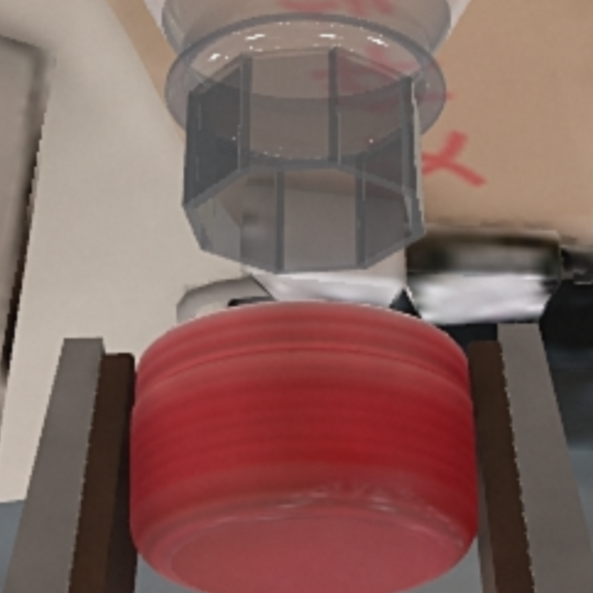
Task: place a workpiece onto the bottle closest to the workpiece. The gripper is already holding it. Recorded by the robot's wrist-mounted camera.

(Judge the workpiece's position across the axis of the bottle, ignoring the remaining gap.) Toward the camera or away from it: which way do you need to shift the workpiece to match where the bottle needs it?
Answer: Away

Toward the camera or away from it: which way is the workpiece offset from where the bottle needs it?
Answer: Toward
